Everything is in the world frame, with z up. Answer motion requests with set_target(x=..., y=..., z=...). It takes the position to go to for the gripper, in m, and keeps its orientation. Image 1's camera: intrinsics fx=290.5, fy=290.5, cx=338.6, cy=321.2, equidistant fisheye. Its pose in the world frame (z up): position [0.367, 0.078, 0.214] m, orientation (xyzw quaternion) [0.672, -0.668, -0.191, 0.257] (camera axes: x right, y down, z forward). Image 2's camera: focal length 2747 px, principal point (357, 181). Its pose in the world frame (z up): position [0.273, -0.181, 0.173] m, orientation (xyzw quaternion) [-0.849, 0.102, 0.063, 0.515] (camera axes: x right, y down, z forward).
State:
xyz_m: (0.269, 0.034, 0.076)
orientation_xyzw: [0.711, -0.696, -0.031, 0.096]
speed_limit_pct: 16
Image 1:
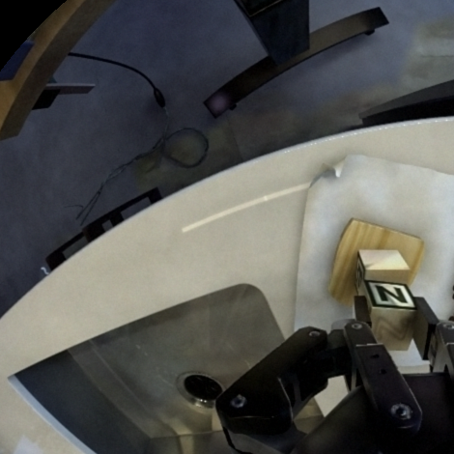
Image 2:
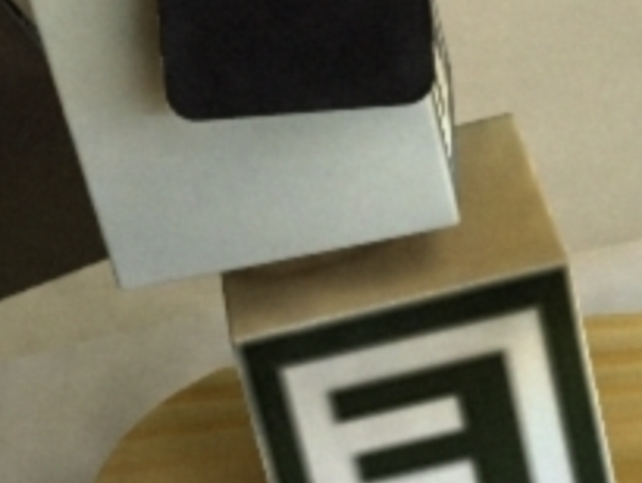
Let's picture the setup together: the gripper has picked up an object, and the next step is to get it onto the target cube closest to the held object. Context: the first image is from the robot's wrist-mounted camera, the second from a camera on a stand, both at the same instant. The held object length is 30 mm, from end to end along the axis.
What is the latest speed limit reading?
16%

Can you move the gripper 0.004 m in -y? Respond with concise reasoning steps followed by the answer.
Now at (0.269, 0.034, 0.076)
Move by (0.000, -0.004, 0.000)
x: 0.269 + 0.000 = 0.269
y: 0.034 - 0.004 = 0.030
z: 0.076 + 0.000 = 0.076
Final answer: set_target(x=0.269, y=0.030, z=0.076)

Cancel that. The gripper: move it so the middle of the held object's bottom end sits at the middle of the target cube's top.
set_target(x=0.275, y=0.030, z=0.072)
